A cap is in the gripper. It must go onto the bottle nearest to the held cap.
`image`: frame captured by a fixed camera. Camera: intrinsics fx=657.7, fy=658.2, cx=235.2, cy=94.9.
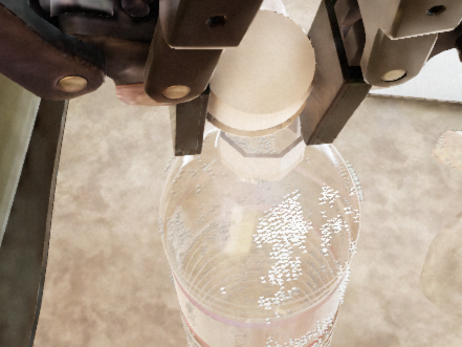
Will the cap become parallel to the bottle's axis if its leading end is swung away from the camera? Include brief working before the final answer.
Leading end at (250, 80)
10 mm back along its center line: (253, 65)
If it were straight, that would be at (250, 53)
The difference has a component of 10.4 px towards the camera
At about 3.08 px/mm, that's 10.4 / 3.08 = 3.4 mm
Its top leans asin(3.4 / 10) = 20° that way, so its leading end points away from the camera
So: no
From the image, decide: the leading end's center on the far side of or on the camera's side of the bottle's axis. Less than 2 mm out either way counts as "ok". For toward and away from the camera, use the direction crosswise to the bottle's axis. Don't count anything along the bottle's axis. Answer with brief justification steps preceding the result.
Leading end at (250, 80), bottle at (263, 122)
Gap along the axis ≈ 18.7 mm
Pushed straight on, it lands at (249, 125)
Its miss has a component of 3.5 px towards the camera
Scale that way ≈ 2.91 px/mm
Offset = 3.5 / 2.91 = 1.2 mm
So: ok
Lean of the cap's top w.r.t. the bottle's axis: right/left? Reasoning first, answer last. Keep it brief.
Leading end at (250, 80)
10 mm back along its center line: (253, 65)
If it were straight, that would be at (250, 53)
The difference has a component of 3.4 px right
At about 4.2 px/mm, that's 3.4 / 4.2 = 0.8 mm
Its top leans asin(0.8 / 10) = 5° that way, so its leading end points left
So: right
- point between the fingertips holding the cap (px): (247, 112)
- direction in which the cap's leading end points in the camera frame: [-0.06, 0.34, 0.94]
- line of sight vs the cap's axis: 22 degrees
